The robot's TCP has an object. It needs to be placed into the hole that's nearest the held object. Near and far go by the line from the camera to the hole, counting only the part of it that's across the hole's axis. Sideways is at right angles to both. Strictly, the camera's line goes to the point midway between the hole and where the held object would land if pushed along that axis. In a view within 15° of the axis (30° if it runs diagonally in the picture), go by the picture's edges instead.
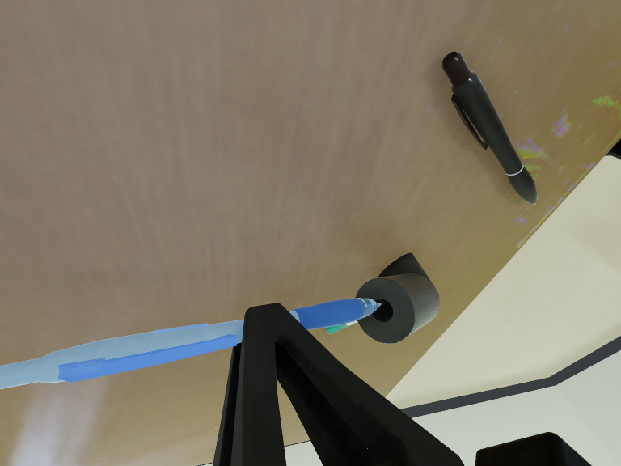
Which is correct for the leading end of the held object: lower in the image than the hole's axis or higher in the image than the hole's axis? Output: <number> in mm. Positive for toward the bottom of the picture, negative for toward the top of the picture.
-3.4

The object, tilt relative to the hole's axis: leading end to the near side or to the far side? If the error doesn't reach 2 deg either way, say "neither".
near side

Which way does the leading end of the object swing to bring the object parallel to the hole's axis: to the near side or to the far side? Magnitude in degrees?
15 deg to the far side

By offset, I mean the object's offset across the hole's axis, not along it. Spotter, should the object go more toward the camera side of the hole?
No

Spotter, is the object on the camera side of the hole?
Yes
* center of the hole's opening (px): (382, 310)
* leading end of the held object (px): (380, 304)
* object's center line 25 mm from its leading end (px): (347, 310)
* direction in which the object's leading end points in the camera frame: [0.81, 0.03, 0.59]
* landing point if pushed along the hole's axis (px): (387, 301)
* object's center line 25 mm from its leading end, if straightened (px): (358, 311)
